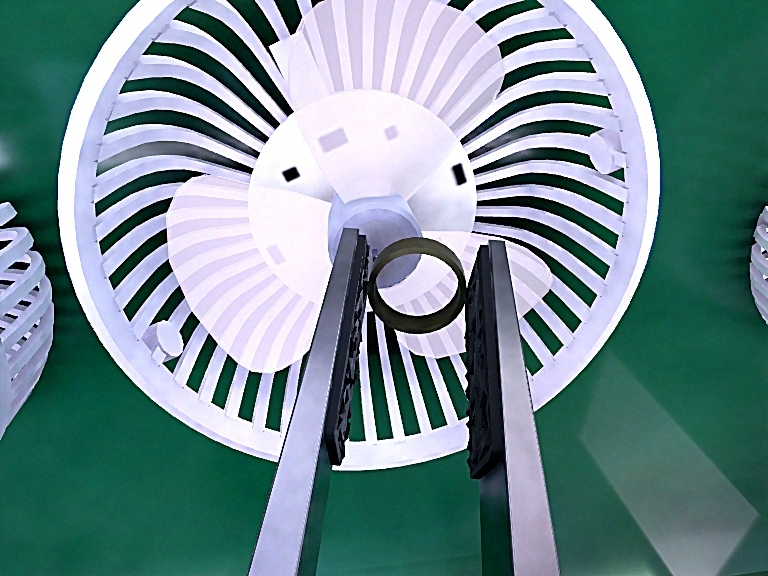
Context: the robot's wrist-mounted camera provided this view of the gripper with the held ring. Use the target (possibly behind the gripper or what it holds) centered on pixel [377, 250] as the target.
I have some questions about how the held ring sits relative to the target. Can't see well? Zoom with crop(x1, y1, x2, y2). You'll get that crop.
crop(260, 150, 540, 430)
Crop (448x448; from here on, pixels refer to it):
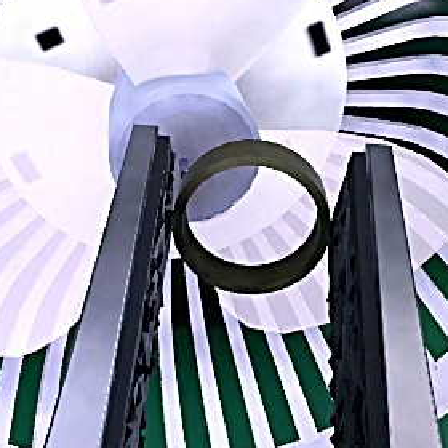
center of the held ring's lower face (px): (251, 209)
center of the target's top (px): (187, 160)
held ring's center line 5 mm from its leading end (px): (250, 222)
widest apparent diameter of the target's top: 149 px
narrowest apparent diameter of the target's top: 134 px
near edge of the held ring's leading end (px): (230, 141)
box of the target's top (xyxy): [113, 88, 259, 225]
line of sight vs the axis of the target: 24.9°
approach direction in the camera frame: [-0.12, -0.48, 0.87]
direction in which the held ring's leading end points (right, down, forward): [0.08, -0.48, 0.87]
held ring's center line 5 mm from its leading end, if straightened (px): (256, 222)
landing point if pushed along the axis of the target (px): (241, 185)
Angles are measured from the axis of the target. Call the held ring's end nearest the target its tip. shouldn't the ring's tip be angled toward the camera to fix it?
yes
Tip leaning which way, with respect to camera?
Away from the camera.
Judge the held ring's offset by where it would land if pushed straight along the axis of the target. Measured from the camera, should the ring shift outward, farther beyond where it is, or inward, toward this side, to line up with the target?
Inward
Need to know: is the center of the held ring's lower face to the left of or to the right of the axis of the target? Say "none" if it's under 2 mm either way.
right
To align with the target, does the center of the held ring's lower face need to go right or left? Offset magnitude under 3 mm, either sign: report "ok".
left
